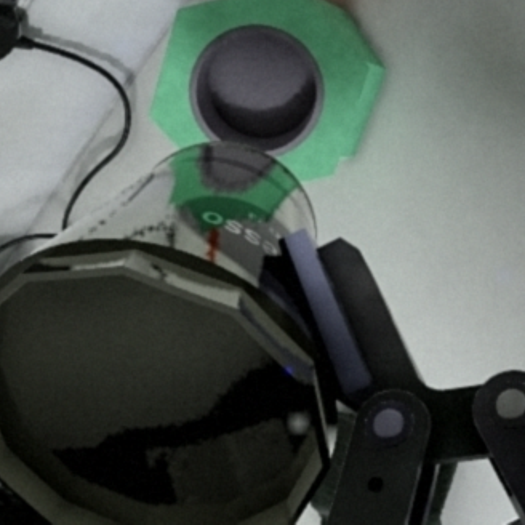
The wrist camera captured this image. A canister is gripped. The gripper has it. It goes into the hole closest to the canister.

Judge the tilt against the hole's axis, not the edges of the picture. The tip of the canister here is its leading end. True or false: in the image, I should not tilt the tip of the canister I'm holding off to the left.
True

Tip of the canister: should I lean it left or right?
Right.

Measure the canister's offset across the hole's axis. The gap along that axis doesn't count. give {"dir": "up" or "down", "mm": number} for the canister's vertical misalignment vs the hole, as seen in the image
{"dir": "down", "mm": 34.0}

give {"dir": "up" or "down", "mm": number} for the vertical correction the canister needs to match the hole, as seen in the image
{"dir": "up", "mm": 34.0}

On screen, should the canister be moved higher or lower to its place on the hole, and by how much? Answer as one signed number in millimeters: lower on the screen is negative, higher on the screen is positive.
+34.0 mm

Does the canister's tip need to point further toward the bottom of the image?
No

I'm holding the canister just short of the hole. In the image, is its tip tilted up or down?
Down

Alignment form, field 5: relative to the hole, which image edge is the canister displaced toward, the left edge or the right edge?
Right edge

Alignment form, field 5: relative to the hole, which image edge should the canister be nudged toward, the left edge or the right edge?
Left edge

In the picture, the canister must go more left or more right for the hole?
More left
